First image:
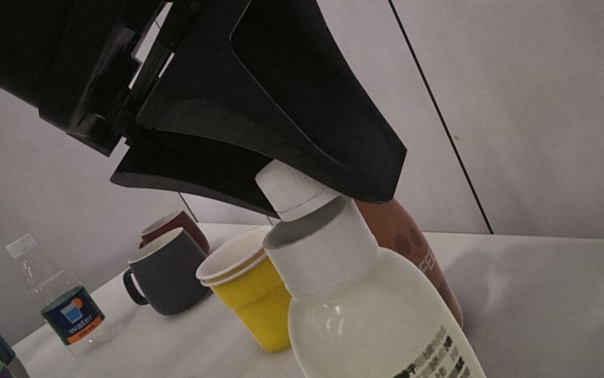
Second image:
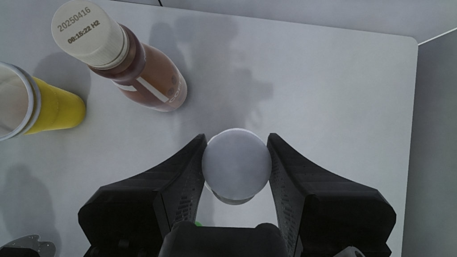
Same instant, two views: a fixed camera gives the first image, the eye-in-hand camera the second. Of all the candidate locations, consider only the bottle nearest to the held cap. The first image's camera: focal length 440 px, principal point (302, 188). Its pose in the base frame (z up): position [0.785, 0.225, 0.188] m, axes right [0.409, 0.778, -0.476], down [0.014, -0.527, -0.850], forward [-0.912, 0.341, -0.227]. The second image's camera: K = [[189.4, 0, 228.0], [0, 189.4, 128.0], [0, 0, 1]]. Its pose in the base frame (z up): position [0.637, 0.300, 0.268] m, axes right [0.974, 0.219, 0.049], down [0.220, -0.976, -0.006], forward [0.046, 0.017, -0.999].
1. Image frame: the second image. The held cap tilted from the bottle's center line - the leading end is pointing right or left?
Right
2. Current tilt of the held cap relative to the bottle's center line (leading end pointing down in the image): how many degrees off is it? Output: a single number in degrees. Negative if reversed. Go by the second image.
-3
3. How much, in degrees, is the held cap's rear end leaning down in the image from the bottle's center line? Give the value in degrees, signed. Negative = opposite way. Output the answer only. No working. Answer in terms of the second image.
3
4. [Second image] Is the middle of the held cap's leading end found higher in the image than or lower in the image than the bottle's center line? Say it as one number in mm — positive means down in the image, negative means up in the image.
-13.8
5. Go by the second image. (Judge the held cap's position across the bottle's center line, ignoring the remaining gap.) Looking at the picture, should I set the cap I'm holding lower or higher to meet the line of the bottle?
lower
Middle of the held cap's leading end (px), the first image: (328, 187)
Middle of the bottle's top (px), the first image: (306, 219)
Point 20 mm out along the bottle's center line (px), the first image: (276, 167)
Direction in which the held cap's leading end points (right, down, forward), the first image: [0.57, 0.81, 0.16]
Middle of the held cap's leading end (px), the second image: (236, 159)
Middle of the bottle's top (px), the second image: (235, 179)
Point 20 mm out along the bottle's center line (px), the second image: (238, 189)
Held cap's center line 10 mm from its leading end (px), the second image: (236, 162)
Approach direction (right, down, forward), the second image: [-0.05, 0.01, 1.00]
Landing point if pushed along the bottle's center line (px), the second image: (236, 158)
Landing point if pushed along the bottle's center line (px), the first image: (334, 197)
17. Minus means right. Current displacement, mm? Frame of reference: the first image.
-11.9 mm
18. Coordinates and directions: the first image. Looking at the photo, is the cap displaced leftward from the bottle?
No
